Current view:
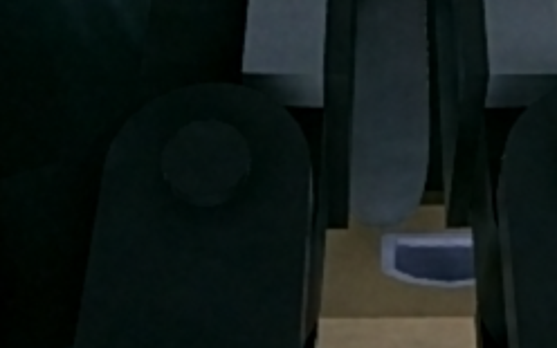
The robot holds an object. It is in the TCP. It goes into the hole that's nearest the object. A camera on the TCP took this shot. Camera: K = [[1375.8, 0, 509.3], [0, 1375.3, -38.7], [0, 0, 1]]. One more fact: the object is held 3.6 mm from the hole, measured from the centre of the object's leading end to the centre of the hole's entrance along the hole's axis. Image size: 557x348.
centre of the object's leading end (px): (382, 221)
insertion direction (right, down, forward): [-0.11, 0.56, 0.82]
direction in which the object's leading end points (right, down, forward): [-0.10, 0.57, 0.82]
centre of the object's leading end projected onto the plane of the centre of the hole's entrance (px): (381, 232)
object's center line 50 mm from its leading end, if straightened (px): (399, 34)
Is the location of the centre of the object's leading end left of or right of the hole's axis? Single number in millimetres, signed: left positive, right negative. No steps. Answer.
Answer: 10
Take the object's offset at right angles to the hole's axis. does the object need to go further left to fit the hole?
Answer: no
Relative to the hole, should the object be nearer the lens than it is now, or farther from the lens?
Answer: Nearer
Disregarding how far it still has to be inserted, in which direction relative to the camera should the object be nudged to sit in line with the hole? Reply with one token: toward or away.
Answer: toward
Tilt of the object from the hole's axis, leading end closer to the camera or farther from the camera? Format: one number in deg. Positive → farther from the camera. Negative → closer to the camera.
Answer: 0
